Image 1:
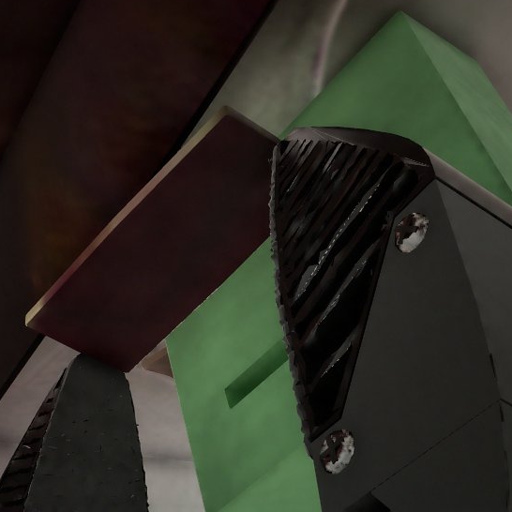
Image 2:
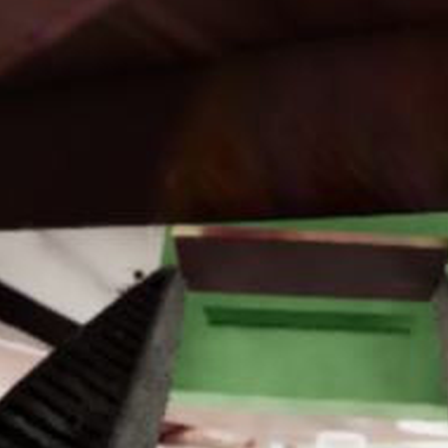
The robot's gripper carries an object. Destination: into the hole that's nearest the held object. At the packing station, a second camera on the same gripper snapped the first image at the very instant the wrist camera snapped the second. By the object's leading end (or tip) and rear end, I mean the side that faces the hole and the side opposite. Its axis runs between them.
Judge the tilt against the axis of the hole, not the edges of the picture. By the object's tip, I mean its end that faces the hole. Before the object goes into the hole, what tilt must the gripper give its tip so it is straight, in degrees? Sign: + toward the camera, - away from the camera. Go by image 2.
-10°
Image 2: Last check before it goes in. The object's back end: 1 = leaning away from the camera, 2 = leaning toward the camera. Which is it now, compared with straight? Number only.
1
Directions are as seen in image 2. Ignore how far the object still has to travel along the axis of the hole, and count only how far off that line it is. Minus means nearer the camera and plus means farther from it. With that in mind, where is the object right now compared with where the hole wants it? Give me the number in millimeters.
-2.3 mm
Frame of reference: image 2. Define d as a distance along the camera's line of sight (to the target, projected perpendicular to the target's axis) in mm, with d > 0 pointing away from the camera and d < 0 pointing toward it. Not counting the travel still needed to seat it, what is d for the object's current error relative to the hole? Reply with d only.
-2.3
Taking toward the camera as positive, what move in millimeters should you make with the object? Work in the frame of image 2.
-2.3 mm
